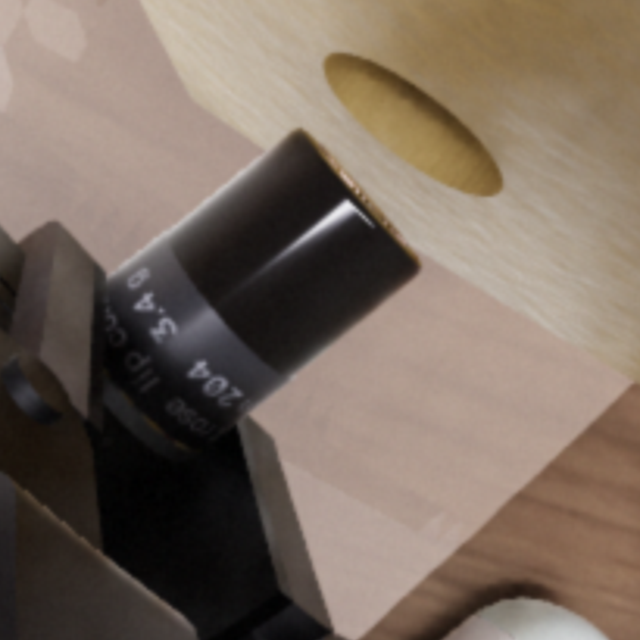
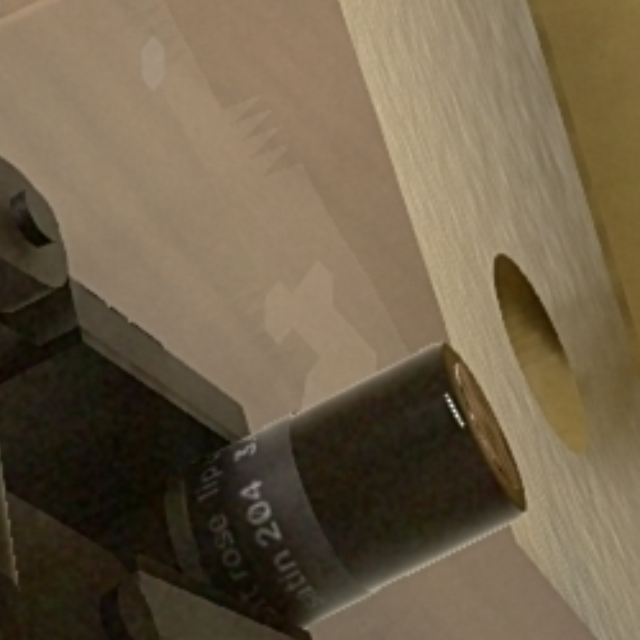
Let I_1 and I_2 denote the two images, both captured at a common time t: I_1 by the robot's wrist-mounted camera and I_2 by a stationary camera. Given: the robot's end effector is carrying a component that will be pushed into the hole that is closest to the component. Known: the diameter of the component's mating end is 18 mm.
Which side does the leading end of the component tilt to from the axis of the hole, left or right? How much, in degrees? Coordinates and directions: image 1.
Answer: right, 11°
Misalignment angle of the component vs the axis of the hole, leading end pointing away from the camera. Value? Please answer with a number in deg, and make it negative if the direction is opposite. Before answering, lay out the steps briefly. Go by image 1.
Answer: If it were straight, the component would be seen about 76° from end-on
It's seen about 92° from end-on
Its back end leans 92 - 76 = 16° farther from the camera, so its leading end points closer to the camera
Final answer: -16
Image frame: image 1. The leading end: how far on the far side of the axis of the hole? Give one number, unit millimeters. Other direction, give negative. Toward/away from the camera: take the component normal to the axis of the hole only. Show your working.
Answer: Image 1: leading end at (364, 194), hole at (410, 127)
Image 2: leading end at (488, 423), hole at (538, 353)
Let g be the gap along the axis, d the offset away from image 1's camera, and s the offset to the right in image 1
s ≈ 0.5 mm
In image 1 it looks 7.6 mm out along the axis: 0.95 g + 0.3 d = 7.6
In image 2 it looks 4.2 mm across the axis (down is positive): 0.74 d + 0.67 s = 4.2
Solving: g = 6.4 mm, d = 5.2 mm
Final answer: +5.2
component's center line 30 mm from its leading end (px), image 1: (120, 389)
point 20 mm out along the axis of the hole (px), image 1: (272, 297)
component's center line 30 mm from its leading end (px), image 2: (209, 563)
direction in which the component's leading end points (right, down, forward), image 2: [0.89, -0.46, -0.06]
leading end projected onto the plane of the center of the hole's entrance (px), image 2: (548, 397)
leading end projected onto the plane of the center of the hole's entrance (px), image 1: (405, 143)
